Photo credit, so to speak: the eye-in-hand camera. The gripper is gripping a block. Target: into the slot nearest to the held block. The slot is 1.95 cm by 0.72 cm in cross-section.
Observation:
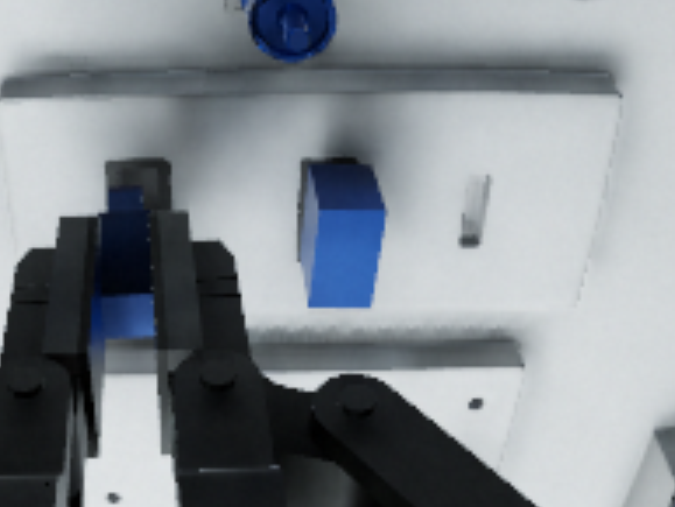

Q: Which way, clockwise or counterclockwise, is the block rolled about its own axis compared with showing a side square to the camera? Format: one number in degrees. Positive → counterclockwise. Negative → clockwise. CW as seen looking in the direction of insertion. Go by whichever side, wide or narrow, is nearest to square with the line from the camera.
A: 3
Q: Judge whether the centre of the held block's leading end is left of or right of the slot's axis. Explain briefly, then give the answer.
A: Leading end at (127, 225), slot at (139, 213)
Gap along the axis ≈ 1.8 mm
Pushed straight in, it lands at (128, 220)
Its miss has a component of 11.4 px left
Scale that way ≈ 5.32 px/mm
Offset = 11.4 / 5.32 = 2.1 mm
=> Left
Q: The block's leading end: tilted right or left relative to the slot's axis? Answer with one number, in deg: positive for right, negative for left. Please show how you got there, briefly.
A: Leading end at (127, 225)
20 mm back along its center line: (128, 294)
If it were straight, that would be at (122, 289)
The difference has a component of 5.4 px right
At about 5.85 px/mm, that's 5.4 / 5.85 = 0.9 mm
Its rear end leans asin(0.9 / 20) = 3° that way, so its leading end points left
=> -3
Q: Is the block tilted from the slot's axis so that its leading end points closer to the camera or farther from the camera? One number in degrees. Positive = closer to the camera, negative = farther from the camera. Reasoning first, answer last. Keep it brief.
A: If it were straight, the block would be seen about 33° from end-on
It's seen about 36° from end-on
Its rear end leans 36 - 33 = 3° farther from the camera, so its leading end points closer to the camera
=> 3
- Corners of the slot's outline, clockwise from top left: (117, 168), (157, 167), (160, 255), (123, 256)
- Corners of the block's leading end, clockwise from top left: (107, 187), (142, 185), (147, 262), (113, 263)
